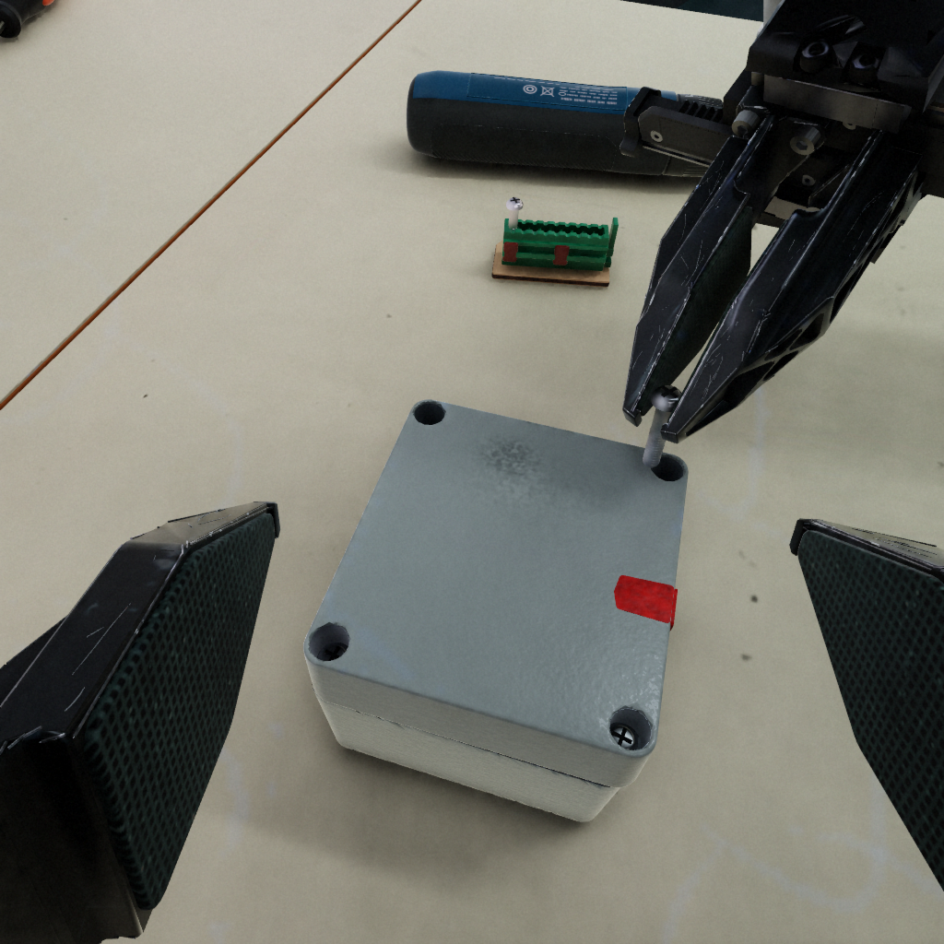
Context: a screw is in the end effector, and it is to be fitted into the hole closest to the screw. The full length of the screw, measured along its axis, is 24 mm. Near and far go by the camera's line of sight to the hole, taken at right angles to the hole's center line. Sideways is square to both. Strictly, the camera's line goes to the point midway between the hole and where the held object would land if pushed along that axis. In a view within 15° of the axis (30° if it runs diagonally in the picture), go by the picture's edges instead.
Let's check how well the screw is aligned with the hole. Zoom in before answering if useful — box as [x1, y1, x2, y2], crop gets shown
[560, 370, 730, 540]
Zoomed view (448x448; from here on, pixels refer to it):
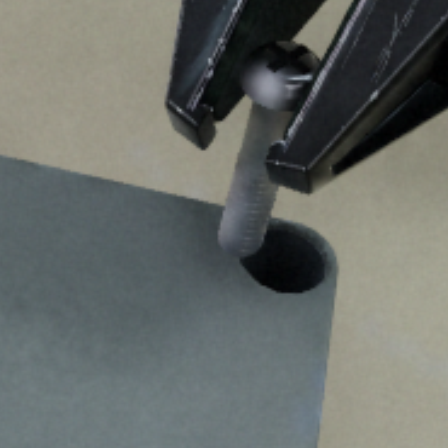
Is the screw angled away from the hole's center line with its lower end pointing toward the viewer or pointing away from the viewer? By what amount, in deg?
1° toward
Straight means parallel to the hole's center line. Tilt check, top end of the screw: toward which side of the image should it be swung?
Right
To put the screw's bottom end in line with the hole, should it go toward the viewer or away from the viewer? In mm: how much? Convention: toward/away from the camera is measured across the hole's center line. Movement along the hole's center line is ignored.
3 mm away
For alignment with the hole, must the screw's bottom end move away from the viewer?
Yes
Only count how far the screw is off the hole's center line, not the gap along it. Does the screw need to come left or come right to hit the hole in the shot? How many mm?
Right, 4 mm
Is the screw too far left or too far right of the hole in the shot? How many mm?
Left, 4 mm
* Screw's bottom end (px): x=238, y=244
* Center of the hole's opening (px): x=284, y=257
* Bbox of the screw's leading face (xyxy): [215, 228, 261, 261]
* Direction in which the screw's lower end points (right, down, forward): [0.02, 0.65, 0.76]
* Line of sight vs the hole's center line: 42°
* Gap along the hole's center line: 2 mm
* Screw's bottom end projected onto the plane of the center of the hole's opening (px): x=232, y=260
